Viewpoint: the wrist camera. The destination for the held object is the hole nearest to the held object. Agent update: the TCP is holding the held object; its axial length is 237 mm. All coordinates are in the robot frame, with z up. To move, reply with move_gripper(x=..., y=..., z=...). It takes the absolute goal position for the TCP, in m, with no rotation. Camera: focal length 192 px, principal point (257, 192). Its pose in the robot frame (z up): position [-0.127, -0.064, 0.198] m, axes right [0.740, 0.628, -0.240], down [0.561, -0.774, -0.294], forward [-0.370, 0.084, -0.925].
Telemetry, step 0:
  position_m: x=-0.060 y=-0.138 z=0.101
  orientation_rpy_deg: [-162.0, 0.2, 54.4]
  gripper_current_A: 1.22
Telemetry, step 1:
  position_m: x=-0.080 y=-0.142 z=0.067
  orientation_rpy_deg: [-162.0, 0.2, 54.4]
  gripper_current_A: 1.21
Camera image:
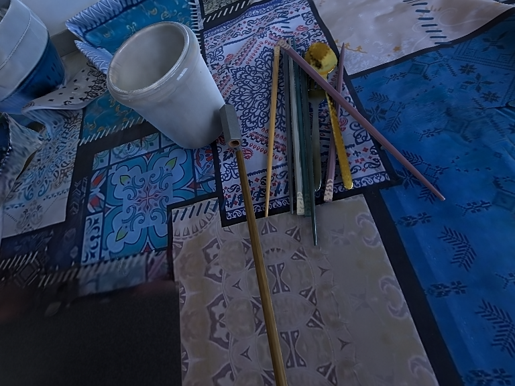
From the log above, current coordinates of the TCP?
x=-0.080 y=-0.142 z=0.067
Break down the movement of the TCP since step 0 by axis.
x=-0.020 y=-0.004 z=-0.034
